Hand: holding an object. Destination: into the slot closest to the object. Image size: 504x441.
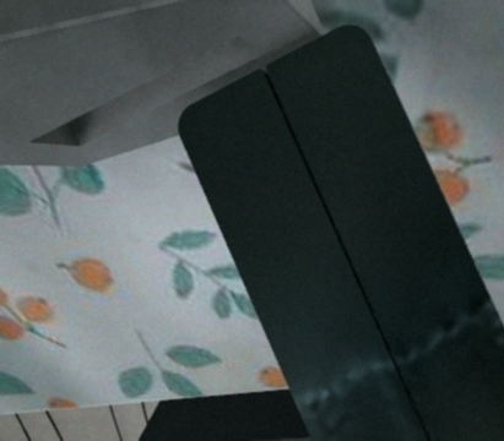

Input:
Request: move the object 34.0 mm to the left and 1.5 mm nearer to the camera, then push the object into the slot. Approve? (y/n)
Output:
No. Swing the object's back end 5° further from the camera, pivoting on its leading end. Then make that move, and slide it straight in.
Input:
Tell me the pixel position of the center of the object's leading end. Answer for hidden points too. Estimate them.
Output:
(273, 74)
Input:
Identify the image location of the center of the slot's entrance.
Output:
(150, 96)
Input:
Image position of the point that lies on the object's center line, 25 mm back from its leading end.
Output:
(307, 150)
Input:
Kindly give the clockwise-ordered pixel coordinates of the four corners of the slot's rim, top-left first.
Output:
(28, 142), (237, 35), (265, 53), (79, 146)
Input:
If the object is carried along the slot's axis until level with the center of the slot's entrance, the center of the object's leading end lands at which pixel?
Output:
(266, 58)
